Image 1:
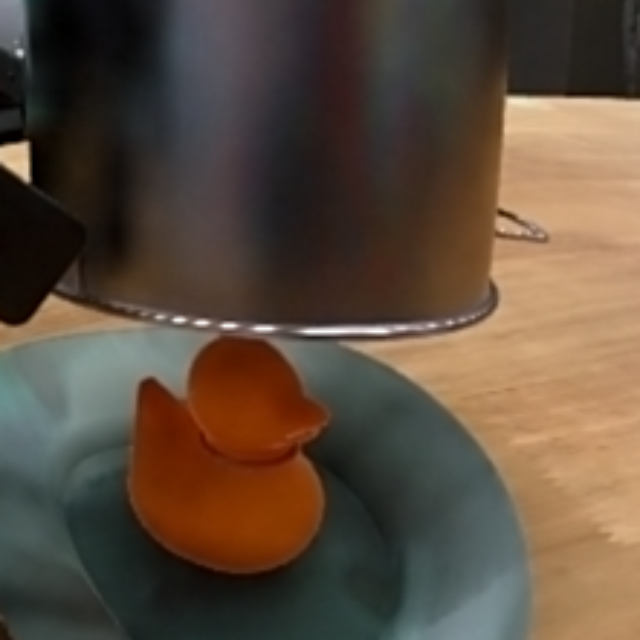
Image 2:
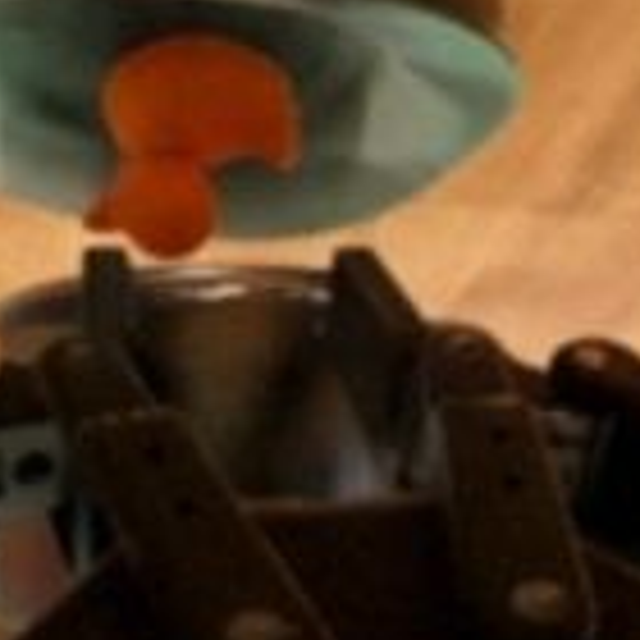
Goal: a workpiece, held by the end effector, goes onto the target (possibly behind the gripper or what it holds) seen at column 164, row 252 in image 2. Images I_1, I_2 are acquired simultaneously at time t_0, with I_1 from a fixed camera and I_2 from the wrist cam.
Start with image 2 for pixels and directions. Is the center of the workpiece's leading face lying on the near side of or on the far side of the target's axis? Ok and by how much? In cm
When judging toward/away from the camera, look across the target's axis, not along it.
0.89 cm to the far side
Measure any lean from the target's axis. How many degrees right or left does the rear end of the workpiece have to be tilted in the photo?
7° left.
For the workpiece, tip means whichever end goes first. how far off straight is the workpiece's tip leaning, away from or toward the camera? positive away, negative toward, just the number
-5°
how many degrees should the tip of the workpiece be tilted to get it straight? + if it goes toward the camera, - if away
-5°
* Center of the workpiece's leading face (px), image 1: (261,264)
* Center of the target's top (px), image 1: (241,344)
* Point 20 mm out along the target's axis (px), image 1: (241,254)
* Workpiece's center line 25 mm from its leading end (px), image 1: (263,145)
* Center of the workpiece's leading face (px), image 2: (191,321)
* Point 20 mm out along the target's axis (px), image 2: (156,334)
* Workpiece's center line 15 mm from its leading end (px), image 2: (193,384)
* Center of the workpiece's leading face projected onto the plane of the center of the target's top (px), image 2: (195,269)
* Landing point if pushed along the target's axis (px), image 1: (261,321)
